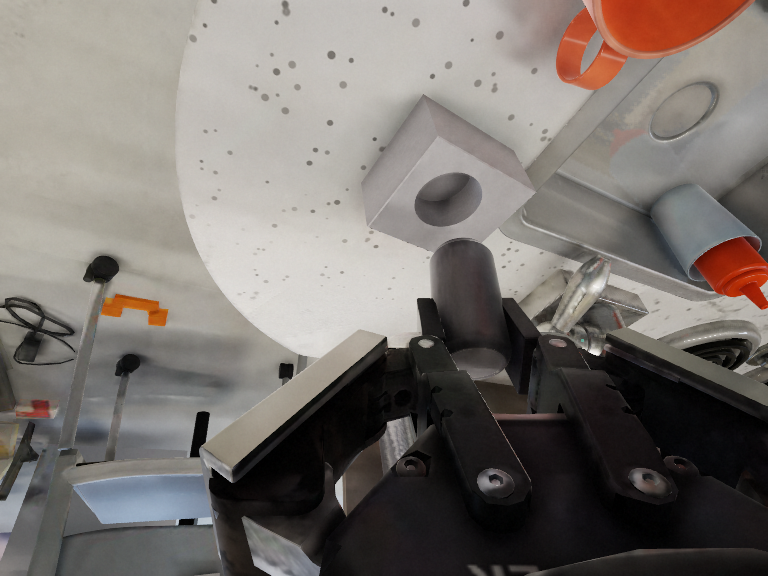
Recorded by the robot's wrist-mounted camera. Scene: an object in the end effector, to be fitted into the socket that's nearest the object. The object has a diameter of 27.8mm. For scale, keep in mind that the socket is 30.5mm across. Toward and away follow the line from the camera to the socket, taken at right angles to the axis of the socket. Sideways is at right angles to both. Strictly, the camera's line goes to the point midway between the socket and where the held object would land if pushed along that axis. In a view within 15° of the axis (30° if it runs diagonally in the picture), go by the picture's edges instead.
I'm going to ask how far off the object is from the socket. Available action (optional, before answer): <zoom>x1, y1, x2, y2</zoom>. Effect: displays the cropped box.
<zoom>280, 110, 590, 420</zoom>
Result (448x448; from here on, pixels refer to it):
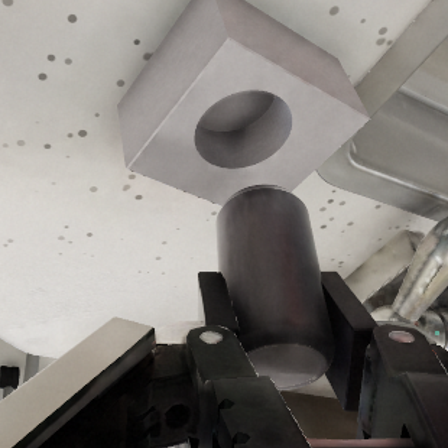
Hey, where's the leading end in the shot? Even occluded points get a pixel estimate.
[260, 213]
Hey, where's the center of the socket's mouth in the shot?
[243, 131]
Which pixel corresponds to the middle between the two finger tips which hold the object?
[265, 297]
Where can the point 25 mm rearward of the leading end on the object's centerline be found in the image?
[268, 276]
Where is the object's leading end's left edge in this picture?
[221, 222]
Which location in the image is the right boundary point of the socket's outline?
[291, 114]
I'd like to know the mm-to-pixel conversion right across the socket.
3.3
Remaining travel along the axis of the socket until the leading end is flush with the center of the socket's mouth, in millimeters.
21 mm
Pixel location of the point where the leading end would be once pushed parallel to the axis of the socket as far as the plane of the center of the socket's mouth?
[245, 166]
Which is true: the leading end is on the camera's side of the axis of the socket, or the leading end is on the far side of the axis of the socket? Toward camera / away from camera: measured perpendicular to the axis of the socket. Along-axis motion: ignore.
Far side
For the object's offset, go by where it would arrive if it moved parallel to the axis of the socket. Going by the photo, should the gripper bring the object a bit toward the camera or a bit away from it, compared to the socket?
A bit toward the camera, 15 mm.
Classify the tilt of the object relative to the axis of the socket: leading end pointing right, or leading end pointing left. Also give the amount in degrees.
7 degrees right
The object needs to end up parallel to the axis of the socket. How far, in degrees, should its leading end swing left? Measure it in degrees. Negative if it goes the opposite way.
7
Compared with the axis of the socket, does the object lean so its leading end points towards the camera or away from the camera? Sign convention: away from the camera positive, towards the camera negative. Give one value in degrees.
6
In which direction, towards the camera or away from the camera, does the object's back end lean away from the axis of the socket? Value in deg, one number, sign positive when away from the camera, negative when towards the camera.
-6
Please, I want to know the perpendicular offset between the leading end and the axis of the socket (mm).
15
